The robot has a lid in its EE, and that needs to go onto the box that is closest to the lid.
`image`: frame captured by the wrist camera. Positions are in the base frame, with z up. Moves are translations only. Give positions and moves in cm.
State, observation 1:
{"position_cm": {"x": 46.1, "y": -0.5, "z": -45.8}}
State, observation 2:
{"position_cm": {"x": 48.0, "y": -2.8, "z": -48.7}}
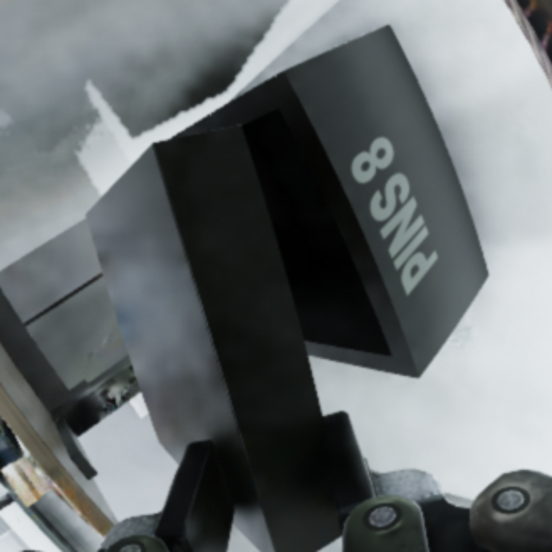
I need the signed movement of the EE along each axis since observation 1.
{"x": 1.9, "y": -2.3, "z": -2.9}
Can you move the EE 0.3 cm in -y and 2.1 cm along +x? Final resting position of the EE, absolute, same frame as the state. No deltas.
{"x": 50.1, "y": -3.1, "z": -48.7}
